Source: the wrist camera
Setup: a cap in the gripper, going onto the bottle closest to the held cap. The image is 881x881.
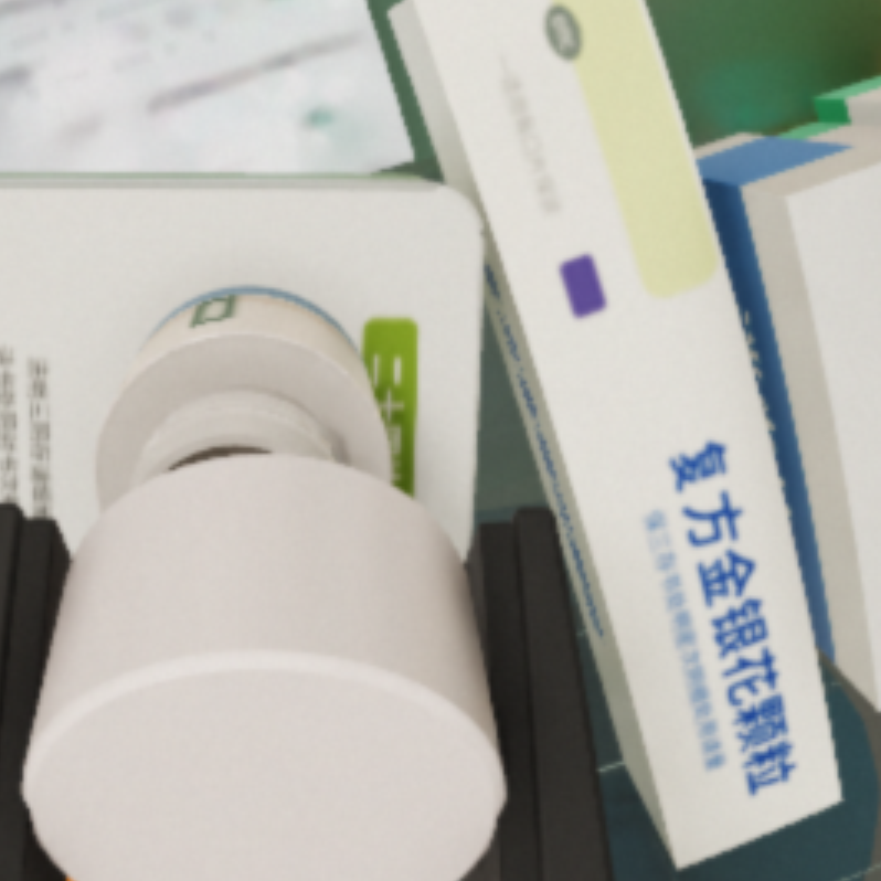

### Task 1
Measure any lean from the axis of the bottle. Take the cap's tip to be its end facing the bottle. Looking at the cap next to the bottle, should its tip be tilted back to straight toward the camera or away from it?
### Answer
Its tip should be tilted back away from the camera.

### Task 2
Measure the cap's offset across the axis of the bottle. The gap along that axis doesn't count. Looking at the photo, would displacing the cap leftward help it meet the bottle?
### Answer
Yes

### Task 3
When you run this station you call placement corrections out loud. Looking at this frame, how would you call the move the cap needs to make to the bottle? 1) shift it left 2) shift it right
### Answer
1
